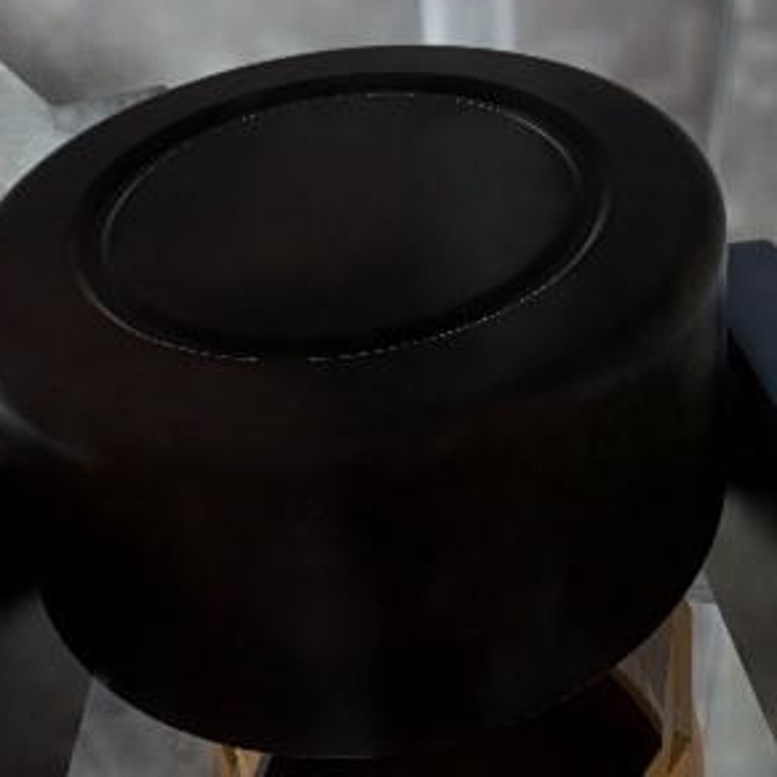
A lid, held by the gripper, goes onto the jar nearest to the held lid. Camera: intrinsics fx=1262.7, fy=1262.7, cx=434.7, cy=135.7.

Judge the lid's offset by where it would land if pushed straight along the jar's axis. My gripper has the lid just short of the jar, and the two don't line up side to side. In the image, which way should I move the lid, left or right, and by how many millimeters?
Right, 2.8 mm
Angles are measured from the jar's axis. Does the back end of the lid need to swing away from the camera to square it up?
No
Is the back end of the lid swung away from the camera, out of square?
Yes
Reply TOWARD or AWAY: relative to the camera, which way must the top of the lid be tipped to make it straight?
TOWARD
